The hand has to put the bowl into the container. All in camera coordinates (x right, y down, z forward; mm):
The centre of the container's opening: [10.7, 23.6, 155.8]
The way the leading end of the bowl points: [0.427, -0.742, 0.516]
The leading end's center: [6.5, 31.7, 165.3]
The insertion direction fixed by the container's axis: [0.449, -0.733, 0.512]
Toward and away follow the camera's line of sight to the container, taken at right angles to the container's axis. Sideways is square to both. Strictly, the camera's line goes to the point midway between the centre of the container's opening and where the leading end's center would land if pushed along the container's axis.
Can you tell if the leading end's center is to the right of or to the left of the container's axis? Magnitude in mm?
1.3 mm left

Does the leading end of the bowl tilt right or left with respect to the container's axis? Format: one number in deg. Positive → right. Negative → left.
-1

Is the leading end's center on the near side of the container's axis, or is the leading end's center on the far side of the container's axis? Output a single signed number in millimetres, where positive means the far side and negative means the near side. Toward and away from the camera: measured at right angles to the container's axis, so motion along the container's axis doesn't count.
12.8
